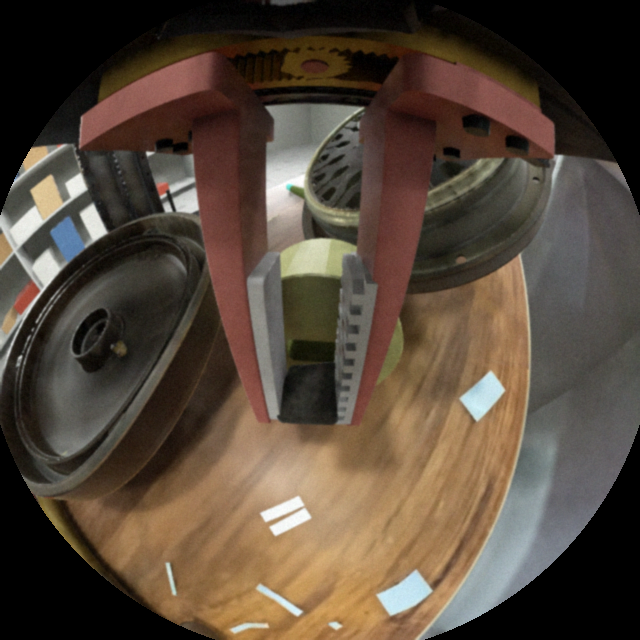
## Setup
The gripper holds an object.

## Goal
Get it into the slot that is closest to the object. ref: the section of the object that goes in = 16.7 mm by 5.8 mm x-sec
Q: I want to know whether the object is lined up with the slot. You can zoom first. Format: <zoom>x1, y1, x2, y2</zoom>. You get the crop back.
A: <zoom>220, 330, 390, 500</zoom>
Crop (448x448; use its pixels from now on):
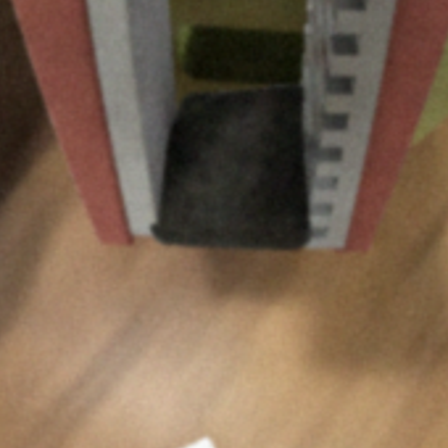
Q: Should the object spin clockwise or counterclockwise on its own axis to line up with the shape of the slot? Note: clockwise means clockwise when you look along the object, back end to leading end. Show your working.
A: Across its leading end, its midline runs from (184, 97) to (309, 94)
Matched to the slot, that would run from (183, 90) to (309, 100)
So it's rolled about 8° counterclockwise
Final answer: clockwise
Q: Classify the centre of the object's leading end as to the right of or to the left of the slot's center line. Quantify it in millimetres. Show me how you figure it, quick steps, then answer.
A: Leading end at (245, 95), slot at (256, 58)
Gap along the axis ≈ 8.2 mm
Pushed straight in, it lands at (253, 49)
Its miss has a component of 5.0 px left
Scale that way ≈ 7.51 px/mm
Offset = 5.0 / 7.51 = 0.7 mm
Final answer: left, 0.7 mm
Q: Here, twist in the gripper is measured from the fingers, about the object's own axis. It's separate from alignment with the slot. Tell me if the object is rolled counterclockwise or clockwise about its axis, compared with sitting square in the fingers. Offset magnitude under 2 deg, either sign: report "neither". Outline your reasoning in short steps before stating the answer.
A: Across its leading end, its midline runs from (184, 97) to (309, 94)
Square in the fingers, that would run from (183, 90) to (309, 100)
So it's rolled about 9° counterclockwise
Final answer: counterclockwise
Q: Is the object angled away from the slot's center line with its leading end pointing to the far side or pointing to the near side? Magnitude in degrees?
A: far side, 6 deg
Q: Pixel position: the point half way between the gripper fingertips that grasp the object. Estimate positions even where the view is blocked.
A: (235, 178)
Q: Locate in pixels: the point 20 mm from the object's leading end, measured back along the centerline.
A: (224, 230)
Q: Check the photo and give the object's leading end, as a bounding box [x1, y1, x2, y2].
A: [184, 76, 310, 111]
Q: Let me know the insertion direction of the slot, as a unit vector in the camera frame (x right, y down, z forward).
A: [0.10, -0.61, 0.79]
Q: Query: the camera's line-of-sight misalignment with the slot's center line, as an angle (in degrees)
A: 46 deg
